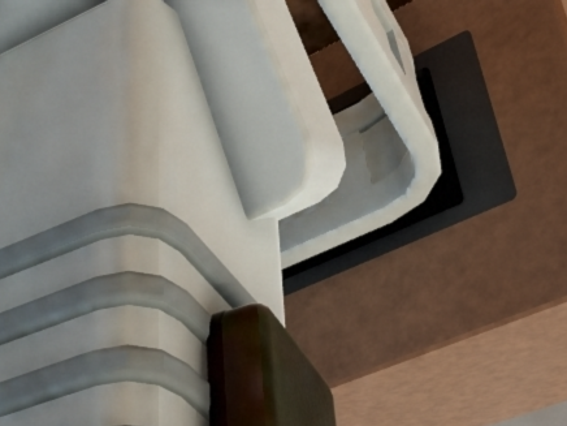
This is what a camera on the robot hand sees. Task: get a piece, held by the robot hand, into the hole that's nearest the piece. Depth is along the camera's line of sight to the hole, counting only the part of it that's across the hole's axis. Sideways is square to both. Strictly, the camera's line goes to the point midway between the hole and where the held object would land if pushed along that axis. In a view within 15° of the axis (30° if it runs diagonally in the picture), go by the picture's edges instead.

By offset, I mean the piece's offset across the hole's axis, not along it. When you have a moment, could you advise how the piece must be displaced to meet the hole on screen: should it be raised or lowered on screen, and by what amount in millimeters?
Raised, 0.9 mm
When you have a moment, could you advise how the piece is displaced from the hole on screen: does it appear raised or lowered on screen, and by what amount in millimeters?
Lowered, 0.9 mm
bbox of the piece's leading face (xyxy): [114, 103, 424, 340]
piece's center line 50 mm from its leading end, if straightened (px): (89, 107)
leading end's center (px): (255, 224)
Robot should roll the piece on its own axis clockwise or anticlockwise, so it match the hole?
clockwise
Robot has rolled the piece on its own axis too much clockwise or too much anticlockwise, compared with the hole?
anticlockwise
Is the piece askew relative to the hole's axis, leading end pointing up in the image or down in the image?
down
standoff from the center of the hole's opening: 5.2 mm
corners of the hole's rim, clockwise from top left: (92, 234), (428, 65), (464, 202), (106, 356)
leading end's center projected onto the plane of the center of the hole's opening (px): (269, 234)
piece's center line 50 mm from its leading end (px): (110, 48)
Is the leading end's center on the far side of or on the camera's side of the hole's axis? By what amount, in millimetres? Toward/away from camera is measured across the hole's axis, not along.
camera's side, 4.5 mm
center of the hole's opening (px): (257, 219)
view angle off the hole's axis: 39°
